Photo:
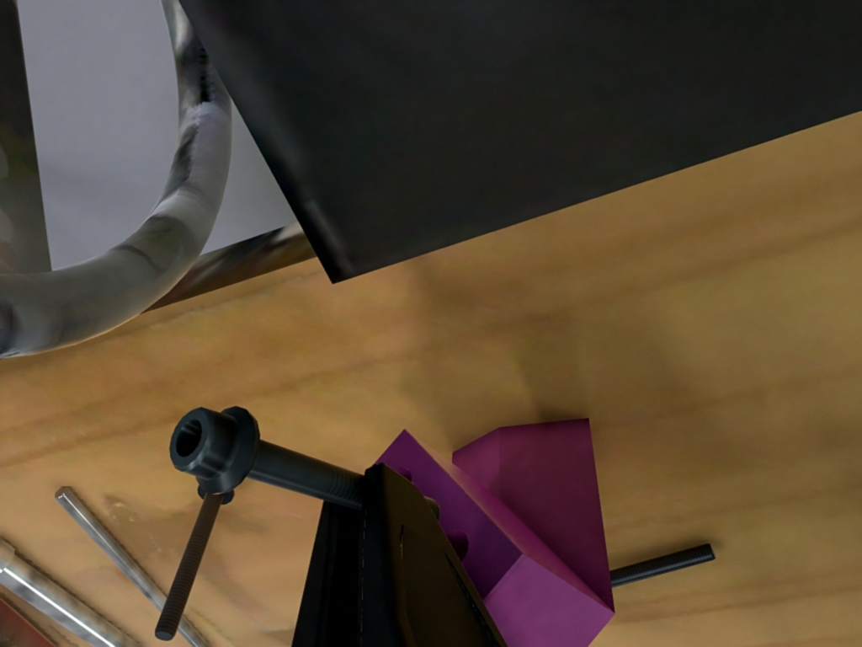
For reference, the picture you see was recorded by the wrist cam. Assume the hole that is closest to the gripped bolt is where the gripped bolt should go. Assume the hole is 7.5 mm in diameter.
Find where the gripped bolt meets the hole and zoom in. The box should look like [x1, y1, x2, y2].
[320, 400, 540, 620]
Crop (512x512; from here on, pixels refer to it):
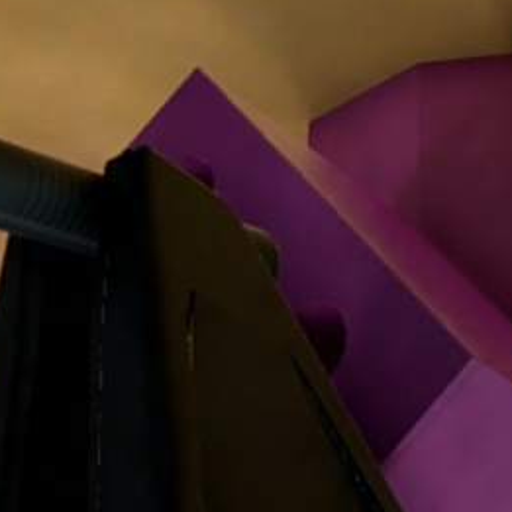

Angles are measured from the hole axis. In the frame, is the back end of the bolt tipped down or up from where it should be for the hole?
down

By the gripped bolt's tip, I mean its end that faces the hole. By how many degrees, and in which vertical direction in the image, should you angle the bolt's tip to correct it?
8° down

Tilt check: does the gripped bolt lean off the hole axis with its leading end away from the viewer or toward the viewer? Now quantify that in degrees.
away, 3°

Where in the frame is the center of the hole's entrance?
(308, 343)

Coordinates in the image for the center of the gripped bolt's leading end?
(255, 265)

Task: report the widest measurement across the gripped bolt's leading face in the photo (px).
72 px

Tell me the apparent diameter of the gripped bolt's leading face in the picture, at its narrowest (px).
56 px

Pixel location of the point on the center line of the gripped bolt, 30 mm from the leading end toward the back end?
(6, 185)

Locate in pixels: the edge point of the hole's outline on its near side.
(340, 363)

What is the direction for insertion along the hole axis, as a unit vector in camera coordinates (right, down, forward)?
[0.54, 0.51, 0.67]

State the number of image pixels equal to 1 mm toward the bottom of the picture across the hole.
12.1

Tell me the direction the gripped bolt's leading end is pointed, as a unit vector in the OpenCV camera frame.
[0.57, 0.38, 0.73]

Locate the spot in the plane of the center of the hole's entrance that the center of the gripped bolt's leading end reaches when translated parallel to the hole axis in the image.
(322, 306)
